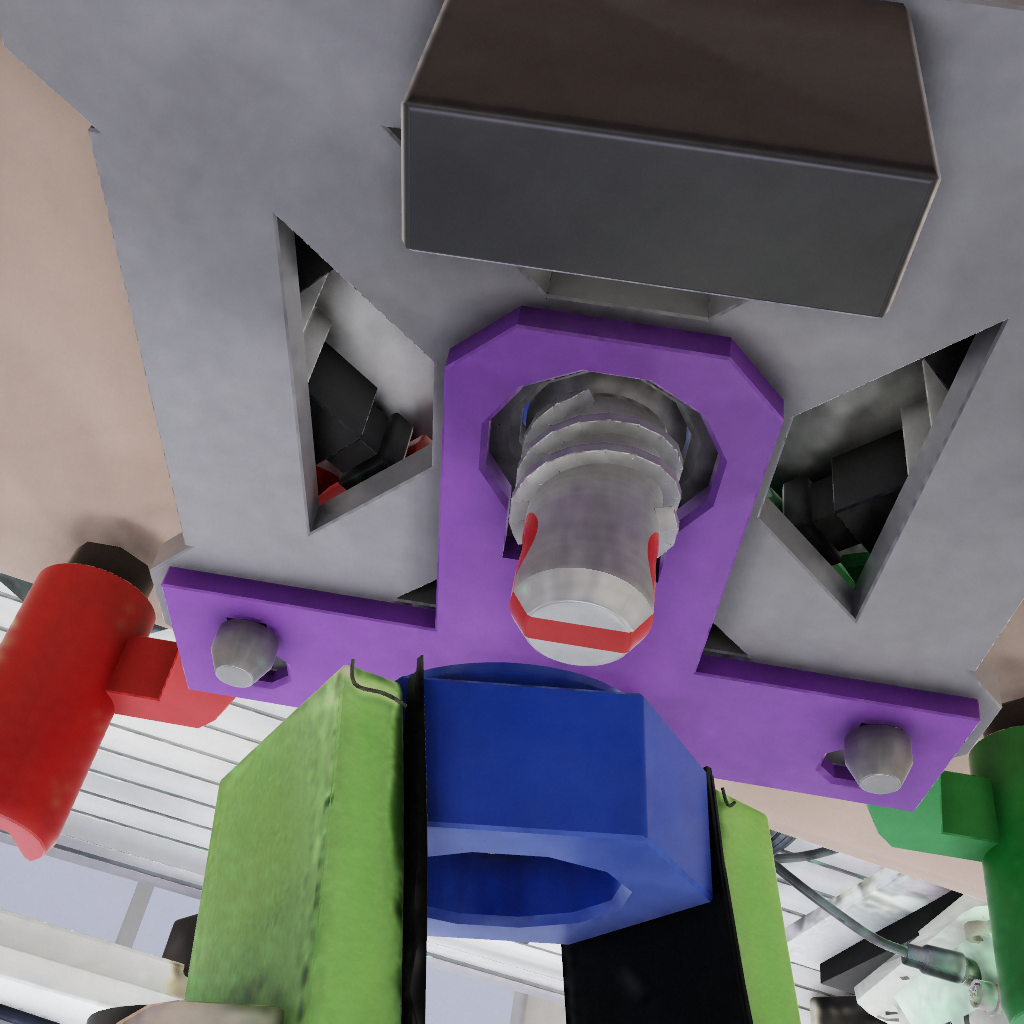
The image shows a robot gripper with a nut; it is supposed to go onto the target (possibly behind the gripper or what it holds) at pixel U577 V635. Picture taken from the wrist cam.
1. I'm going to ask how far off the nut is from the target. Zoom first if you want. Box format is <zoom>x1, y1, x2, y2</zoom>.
<zoom>100, 414, 710, 1024</zoom>
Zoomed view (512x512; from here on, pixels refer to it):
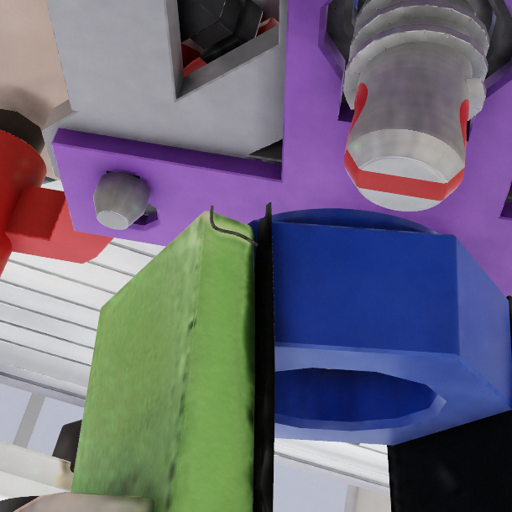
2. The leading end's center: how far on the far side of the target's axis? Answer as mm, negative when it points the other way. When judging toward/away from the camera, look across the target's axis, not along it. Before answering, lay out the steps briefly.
Leading end at (340, 258), target at (401, 185)
Gap along the axis ≈ 16.9 mm
Pushed straight on, it lands at (360, 142)
Its miss has a component of 36.3 px nearer to the camera
Scale that way ≈ 4.71 px/mm
Offset = 36.3 / 4.71 = 7.7 mm
So: -7.7
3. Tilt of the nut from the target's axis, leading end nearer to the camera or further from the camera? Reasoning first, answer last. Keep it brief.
If it were straight, the nut would be seen about 59° from end-on
It's seen about 67° from end-on
Its back end leans 67 - 59 = 8° further from the camera, so its leading end points nearer to the camera
So: nearer
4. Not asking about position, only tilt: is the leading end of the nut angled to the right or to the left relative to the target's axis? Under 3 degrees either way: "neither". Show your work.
Leading end at (340, 258)
10 mm back along its center line: (336, 345)
If it were straight, that would be at (325, 339)
The difference has a component of 11.2 px to the right
At about 9.38 px/mm, that's 11.2 / 9.38 = 1.2 mm
Its back end leans asin(1.2 / 10) = 7° that way, so its leading end points to the left
So: left
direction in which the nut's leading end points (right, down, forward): [0.04, -0.83, 0.56]
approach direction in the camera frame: [0.15, -0.74, 0.66]
